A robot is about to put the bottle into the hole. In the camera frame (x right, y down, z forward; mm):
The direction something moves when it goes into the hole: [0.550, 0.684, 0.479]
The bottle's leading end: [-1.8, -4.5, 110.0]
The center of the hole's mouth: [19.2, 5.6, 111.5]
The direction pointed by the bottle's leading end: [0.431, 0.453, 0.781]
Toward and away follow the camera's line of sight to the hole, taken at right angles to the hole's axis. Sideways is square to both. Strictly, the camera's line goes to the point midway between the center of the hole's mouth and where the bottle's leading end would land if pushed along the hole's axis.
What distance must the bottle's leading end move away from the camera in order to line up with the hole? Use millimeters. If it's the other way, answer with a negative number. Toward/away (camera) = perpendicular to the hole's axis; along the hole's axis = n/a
-8

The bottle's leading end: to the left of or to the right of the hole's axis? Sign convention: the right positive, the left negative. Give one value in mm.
-11

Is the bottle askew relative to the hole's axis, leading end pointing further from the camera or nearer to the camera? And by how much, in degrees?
further, 22.9°
